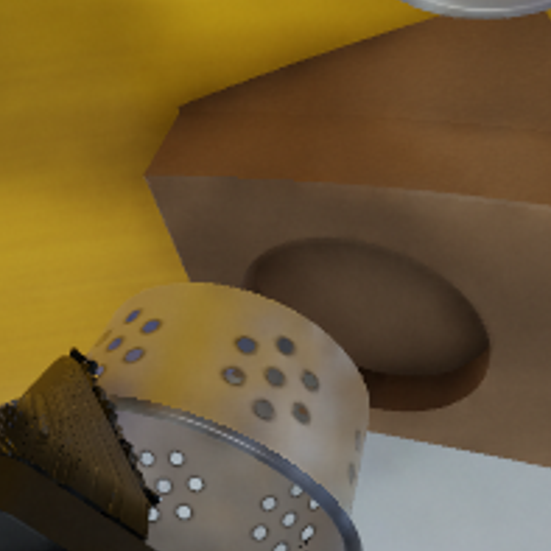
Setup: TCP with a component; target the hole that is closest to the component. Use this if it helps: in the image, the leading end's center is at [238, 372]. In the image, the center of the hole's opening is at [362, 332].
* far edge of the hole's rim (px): [332, 396]
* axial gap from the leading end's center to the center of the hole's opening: 34.5 mm
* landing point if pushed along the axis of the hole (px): [285, 259]
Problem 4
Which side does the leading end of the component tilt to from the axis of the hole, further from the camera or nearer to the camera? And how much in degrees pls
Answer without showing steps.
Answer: further, 1 degree
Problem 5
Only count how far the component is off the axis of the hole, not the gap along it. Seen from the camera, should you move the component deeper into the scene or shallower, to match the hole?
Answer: Deeper
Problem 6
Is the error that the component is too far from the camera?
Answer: No
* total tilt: 2 degrees
